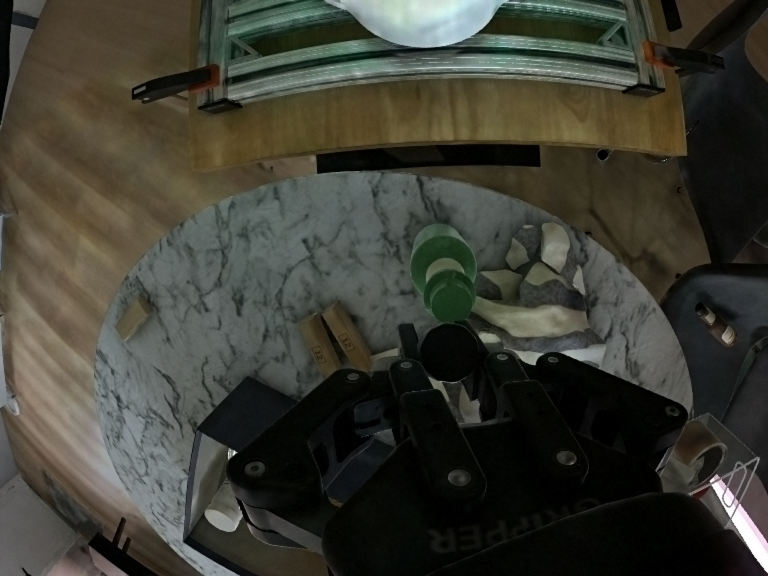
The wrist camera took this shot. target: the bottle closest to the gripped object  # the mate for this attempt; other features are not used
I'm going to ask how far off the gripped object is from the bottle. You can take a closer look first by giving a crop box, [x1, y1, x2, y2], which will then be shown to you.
[340, 250, 510, 420]
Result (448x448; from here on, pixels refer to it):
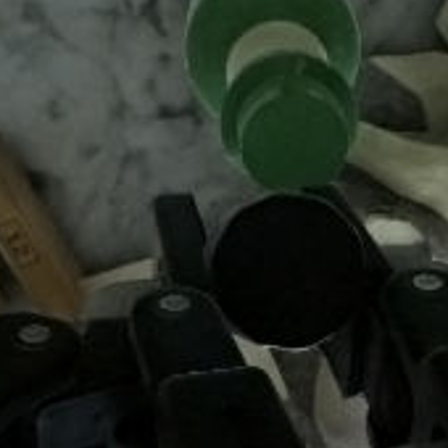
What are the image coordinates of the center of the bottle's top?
[294, 146]
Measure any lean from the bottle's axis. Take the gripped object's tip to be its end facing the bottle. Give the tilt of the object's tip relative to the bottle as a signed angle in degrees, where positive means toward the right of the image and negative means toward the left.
-12°
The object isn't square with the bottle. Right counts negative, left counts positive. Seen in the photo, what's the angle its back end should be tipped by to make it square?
12°
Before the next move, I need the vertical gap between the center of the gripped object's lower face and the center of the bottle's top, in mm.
33.8
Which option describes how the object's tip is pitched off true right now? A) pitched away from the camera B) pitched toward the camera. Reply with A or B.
A
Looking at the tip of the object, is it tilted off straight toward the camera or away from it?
Away
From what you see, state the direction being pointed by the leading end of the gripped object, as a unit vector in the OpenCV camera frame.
[-0.02, 0.16, 0.99]
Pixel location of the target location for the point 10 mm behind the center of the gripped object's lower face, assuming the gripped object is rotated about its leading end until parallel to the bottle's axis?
[273, 301]
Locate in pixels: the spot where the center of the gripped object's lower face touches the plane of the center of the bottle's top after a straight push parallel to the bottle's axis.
[263, 193]
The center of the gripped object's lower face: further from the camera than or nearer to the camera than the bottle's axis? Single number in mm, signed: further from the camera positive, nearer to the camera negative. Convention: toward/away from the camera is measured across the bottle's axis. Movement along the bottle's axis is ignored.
8.2
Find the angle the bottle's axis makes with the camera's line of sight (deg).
19
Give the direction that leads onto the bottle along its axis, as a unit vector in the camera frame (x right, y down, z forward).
[0.11, -0.26, 0.96]
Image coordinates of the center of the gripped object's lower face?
[270, 271]
